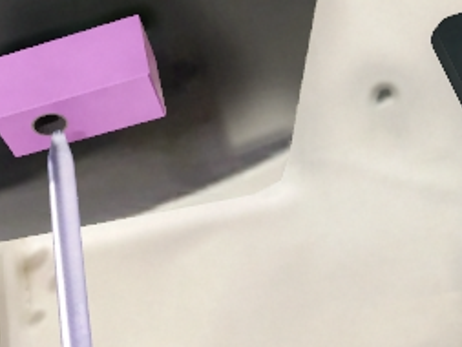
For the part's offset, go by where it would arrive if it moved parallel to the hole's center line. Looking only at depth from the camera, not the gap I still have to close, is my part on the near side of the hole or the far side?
It's on the near side.
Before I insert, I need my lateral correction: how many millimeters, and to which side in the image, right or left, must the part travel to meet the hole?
1.5 mm, left
